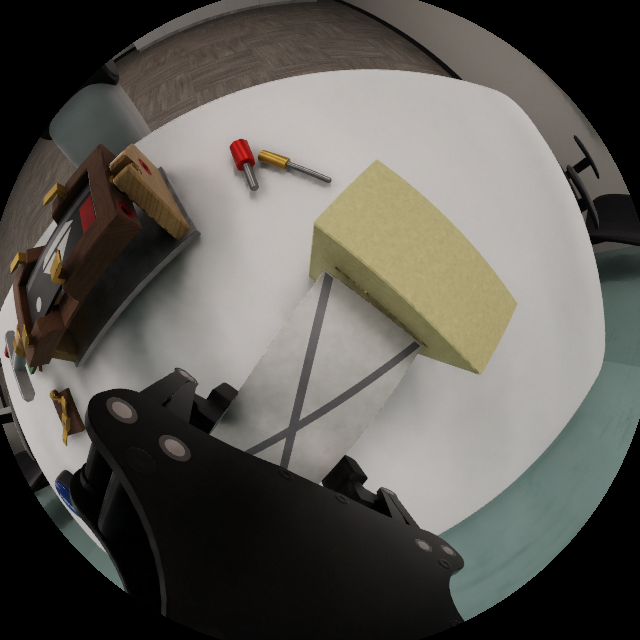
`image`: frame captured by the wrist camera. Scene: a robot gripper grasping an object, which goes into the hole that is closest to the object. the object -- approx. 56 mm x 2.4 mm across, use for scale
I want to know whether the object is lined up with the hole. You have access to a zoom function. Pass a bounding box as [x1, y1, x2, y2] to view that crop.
[140, 220, 440, 520]
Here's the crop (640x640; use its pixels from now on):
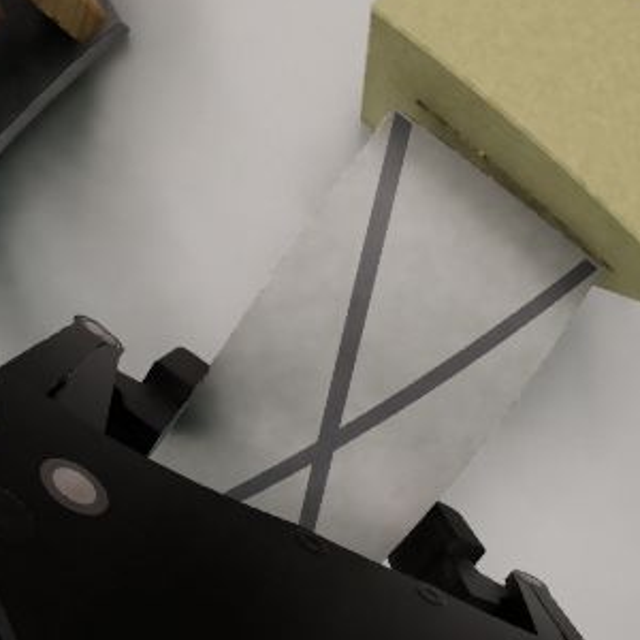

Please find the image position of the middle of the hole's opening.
(525, 191)

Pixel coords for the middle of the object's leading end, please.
(505, 190)

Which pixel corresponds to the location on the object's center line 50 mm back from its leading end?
(362, 395)

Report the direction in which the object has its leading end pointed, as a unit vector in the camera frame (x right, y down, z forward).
[0.58, -0.81, 0.08]

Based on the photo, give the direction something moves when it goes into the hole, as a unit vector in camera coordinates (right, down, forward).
[0.63, -0.78, 0.03]

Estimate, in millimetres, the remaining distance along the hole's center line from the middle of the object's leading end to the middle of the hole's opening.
2.2 mm

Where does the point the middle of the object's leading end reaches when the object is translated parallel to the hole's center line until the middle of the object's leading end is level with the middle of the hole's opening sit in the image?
(512, 181)

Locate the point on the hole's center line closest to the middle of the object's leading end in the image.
(518, 200)

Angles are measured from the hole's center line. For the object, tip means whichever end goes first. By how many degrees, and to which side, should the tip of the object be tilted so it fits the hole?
4° to the right

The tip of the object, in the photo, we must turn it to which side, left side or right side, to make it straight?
right

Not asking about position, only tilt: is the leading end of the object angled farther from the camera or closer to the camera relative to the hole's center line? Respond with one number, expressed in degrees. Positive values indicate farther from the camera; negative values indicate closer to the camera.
+3

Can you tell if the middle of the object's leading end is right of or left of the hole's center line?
Left

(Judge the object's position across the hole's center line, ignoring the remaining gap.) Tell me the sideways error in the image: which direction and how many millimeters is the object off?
Left, 3.3 mm
